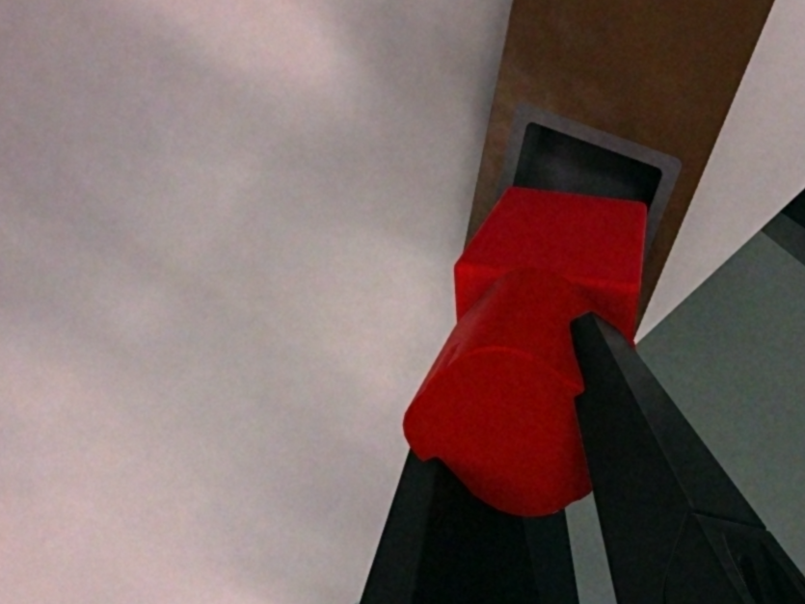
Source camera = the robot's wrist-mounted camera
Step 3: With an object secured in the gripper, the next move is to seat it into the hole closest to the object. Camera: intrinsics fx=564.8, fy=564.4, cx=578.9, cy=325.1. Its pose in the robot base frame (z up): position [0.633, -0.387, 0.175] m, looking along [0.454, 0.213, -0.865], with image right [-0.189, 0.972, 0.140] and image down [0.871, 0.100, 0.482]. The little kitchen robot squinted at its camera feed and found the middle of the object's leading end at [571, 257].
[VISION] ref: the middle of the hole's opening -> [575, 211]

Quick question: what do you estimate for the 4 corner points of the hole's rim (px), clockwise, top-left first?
[527, 120], [664, 169], [617, 293], [498, 247]
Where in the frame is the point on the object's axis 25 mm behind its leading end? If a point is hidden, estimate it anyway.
[552, 316]
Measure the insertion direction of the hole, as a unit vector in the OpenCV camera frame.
[0.23, -0.47, 0.85]
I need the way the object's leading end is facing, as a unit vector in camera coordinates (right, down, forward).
[0.13, -0.55, 0.83]
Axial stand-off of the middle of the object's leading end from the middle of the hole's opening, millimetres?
5.5 mm
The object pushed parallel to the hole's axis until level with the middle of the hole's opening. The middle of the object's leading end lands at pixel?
[577, 249]
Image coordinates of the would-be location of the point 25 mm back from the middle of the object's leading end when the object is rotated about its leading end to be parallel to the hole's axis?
[539, 306]
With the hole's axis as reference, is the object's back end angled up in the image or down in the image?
down
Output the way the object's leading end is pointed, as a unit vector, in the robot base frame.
[-0.13, 0.25, -0.96]
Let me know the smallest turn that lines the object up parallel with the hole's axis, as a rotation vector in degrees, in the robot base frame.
[6, -3, -2]
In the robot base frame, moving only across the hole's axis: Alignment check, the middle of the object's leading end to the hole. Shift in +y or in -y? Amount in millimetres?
2.1 mm -y
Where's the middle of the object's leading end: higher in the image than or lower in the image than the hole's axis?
lower
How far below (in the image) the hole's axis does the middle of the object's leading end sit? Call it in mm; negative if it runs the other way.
9.2
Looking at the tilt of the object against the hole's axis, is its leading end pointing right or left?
left
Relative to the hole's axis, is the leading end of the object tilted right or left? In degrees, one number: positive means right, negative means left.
-6
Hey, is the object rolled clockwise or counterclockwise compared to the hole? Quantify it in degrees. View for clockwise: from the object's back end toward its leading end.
12° counterclockwise
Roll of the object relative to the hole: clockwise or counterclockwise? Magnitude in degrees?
12° counterclockwise
